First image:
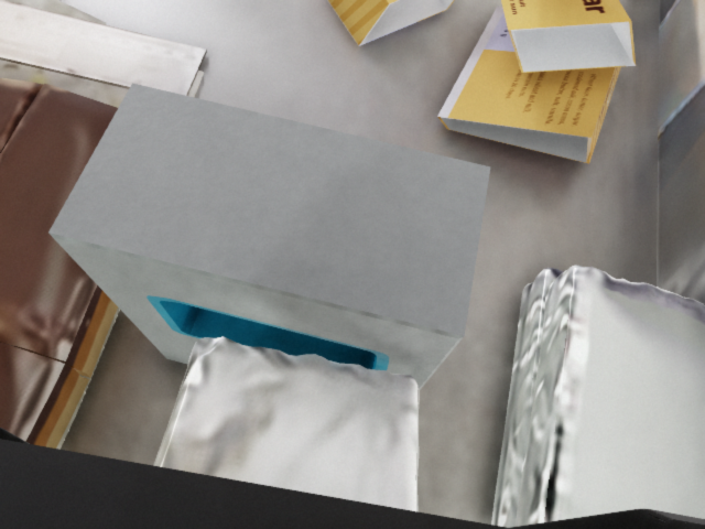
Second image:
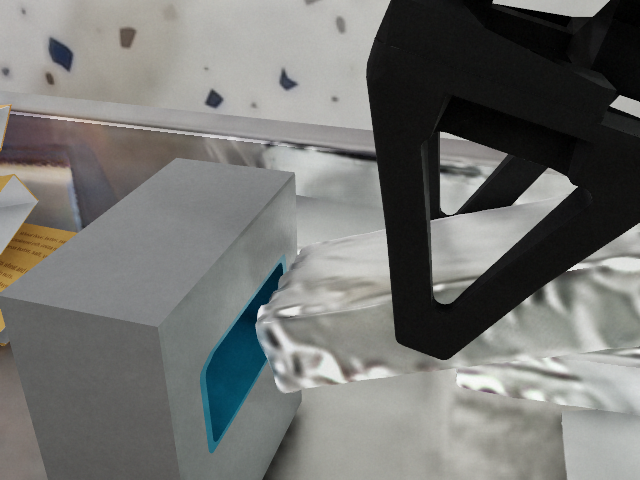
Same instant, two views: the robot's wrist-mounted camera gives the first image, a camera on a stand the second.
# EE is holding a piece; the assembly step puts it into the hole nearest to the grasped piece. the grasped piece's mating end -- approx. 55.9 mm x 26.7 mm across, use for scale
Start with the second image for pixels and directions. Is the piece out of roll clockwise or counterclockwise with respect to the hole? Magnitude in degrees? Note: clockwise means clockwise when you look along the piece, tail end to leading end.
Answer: 6° clockwise
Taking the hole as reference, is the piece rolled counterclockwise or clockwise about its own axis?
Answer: Clockwise
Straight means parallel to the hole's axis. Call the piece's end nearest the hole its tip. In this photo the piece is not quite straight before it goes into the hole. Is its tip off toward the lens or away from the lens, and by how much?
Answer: Away from the lens, 6°
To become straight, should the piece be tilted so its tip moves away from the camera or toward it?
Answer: It should be tilted so its tip moves toward the camera.
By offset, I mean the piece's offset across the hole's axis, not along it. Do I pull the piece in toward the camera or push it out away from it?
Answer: Pull it in toward the camera, 6 mm.
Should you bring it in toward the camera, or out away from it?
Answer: In toward the camera
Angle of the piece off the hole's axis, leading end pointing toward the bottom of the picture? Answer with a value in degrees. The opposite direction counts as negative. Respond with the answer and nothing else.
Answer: 18
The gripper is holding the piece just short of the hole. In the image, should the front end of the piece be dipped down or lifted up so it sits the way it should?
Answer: up
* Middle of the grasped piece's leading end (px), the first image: [306, 374]
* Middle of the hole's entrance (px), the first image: [271, 342]
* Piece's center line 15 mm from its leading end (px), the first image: [296, 428]
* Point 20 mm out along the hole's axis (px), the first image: [248, 414]
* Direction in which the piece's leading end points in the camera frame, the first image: [0.10, -0.73, 0.68]
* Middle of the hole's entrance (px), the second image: [251, 345]
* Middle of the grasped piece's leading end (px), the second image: [286, 313]
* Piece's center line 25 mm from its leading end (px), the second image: [362, 301]
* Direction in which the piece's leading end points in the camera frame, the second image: [-0.93, 0.18, 0.31]
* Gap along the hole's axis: 7 mm
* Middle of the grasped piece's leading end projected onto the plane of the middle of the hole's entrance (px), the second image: [265, 309]
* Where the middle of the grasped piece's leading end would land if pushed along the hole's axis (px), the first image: [313, 347]
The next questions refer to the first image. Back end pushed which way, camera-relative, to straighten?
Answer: Away from the camera.
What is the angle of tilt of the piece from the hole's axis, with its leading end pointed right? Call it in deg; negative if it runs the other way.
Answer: -4
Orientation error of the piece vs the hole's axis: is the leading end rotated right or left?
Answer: Left
